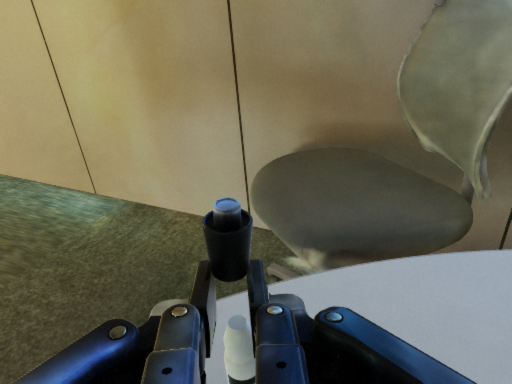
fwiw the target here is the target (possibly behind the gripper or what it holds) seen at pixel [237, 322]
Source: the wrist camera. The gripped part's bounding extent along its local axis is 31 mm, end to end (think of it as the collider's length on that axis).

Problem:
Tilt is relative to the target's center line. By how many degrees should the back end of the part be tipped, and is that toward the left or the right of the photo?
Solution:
4°, toward the left.

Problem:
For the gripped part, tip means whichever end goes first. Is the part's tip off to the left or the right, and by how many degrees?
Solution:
The left, 4°

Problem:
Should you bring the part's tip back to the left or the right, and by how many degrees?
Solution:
The right, 4°

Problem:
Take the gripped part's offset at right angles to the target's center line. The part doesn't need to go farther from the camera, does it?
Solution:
No, it doesn't.

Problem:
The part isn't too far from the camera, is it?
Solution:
Yes, it is.

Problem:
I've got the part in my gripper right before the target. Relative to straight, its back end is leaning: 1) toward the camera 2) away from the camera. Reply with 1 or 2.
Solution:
2

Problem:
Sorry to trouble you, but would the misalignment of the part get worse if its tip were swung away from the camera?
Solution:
No
